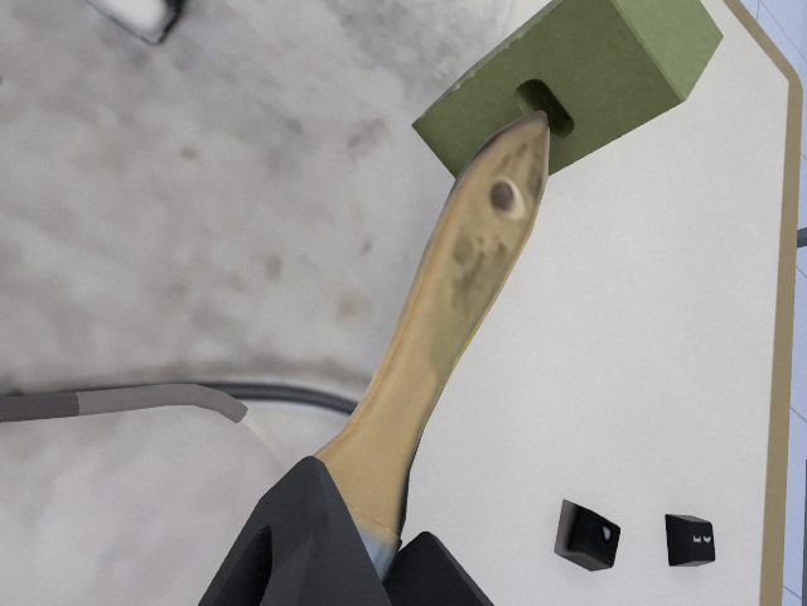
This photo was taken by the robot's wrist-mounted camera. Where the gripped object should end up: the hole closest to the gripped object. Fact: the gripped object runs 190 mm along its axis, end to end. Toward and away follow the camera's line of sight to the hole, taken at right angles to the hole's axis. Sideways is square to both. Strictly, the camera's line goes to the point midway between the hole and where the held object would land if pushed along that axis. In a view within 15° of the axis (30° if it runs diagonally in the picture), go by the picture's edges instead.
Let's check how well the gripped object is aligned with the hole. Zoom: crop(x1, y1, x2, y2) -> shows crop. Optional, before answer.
crop(370, 30, 630, 290)
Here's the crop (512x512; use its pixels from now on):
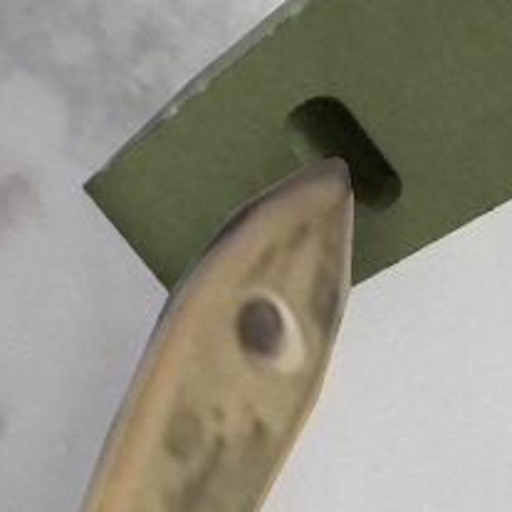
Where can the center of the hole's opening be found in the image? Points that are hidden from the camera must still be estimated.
(341, 158)
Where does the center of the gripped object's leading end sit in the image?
(333, 166)
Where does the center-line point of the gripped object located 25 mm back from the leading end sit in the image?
(272, 297)
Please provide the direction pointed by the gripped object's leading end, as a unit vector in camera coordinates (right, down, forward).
[0.40, -0.78, 0.47]
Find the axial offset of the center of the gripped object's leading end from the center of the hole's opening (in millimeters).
3.1
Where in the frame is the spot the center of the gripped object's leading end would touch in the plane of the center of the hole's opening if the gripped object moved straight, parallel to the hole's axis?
(342, 155)
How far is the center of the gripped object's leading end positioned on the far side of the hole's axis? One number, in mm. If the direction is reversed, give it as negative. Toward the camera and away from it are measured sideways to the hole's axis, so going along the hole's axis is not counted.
-0.5
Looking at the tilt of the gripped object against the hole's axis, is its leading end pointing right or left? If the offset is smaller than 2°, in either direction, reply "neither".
left
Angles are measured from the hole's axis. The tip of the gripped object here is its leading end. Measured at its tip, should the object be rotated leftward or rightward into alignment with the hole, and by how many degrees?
Rightward, 10°
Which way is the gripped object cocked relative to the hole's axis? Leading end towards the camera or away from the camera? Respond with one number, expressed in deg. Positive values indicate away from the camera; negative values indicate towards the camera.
-6
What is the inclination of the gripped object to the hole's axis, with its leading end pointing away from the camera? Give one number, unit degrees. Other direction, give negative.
-6
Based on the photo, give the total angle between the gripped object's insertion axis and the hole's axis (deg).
12
